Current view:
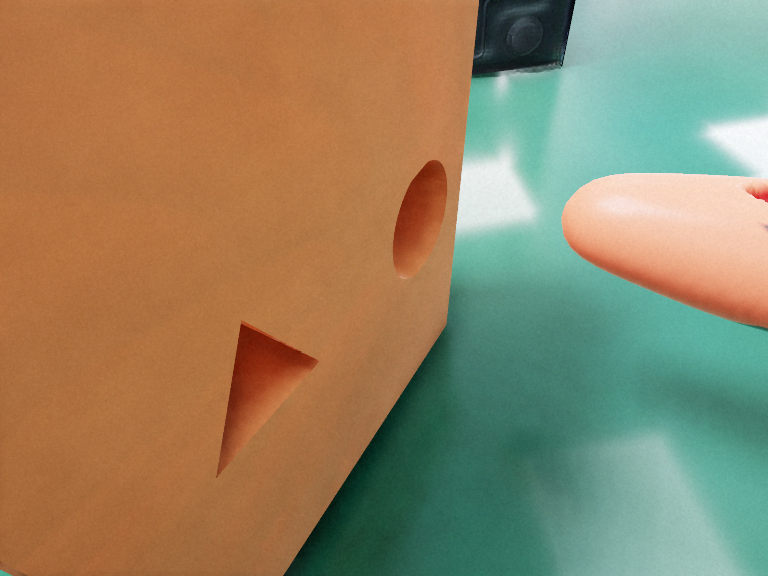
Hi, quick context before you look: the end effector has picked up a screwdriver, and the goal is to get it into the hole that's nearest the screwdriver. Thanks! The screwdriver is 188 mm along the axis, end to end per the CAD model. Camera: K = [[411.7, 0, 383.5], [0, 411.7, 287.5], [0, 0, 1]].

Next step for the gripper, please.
Move the screwdriver 9.4 mm down in the image and 2.5 mm towards the camera. Then slide it straight in.

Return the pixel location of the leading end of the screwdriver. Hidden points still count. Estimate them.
[563, 210]

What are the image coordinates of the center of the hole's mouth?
[422, 221]

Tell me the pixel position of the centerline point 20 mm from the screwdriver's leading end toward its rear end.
[678, 235]

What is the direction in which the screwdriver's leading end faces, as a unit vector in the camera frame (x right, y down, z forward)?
[-0.86, -0.30, 0.40]

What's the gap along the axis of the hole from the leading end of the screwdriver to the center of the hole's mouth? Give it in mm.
27.8 mm

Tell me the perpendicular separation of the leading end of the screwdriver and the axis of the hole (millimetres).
9.7
